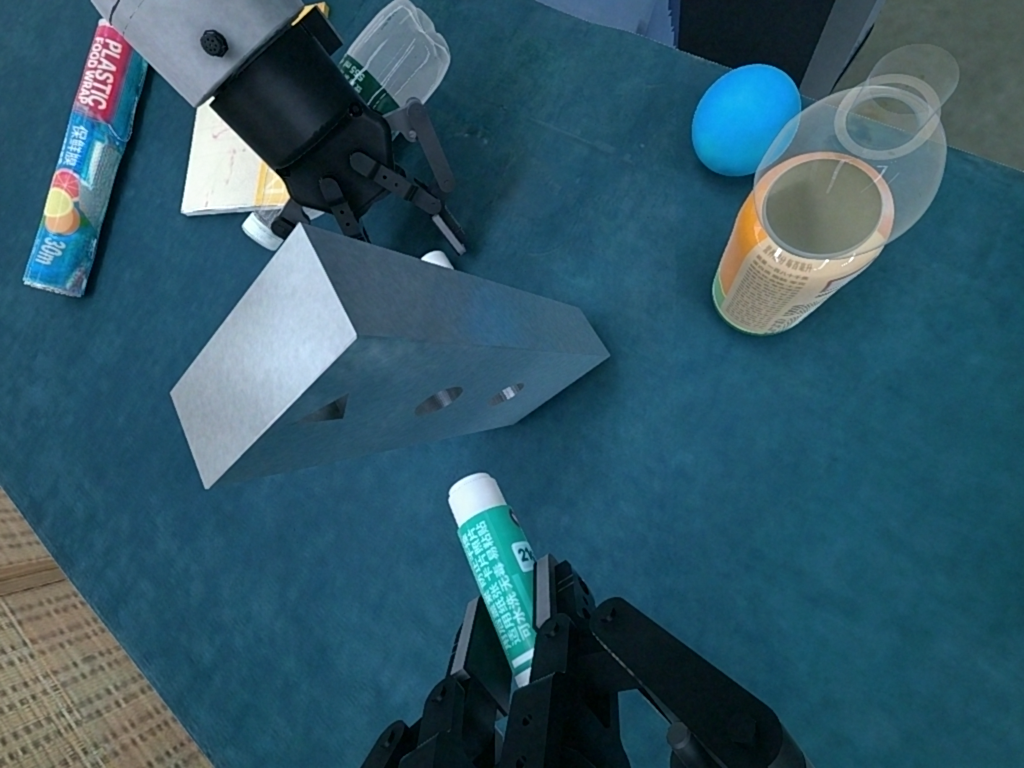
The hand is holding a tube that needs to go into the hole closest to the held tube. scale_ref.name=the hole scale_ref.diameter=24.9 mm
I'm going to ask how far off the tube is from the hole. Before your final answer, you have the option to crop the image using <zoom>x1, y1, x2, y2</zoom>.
<zoom>260, 300, 690, 730</zoom>
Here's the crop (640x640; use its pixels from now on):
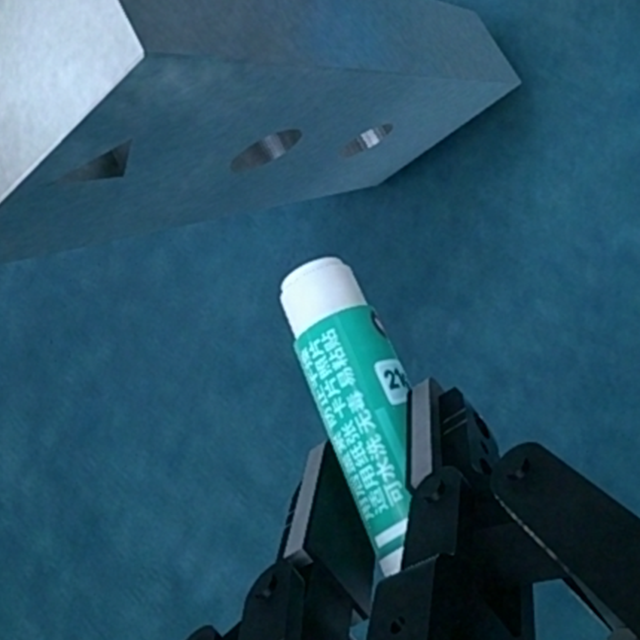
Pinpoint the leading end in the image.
[312, 275]
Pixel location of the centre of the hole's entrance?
[266, 151]
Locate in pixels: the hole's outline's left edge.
[229, 170]
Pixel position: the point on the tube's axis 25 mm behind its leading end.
[346, 355]
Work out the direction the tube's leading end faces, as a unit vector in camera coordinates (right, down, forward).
[-0.42, -0.75, 0.52]
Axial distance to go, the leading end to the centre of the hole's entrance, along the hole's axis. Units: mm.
40.7 mm
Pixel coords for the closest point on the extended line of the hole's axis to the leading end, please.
[328, 267]
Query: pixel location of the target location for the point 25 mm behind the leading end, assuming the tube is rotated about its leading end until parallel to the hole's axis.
[353, 355]
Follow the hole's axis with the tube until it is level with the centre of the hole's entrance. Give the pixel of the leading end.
[249, 155]
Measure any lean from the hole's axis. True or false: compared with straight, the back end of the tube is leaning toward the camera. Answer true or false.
true
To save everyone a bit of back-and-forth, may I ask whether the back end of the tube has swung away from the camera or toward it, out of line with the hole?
Toward
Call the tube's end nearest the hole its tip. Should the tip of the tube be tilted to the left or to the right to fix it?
The tip should be tilted to the left.
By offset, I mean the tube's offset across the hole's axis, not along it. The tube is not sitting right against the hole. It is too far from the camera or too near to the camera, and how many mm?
Too near to the camera, by 3.6 mm.
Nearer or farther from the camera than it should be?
nearer
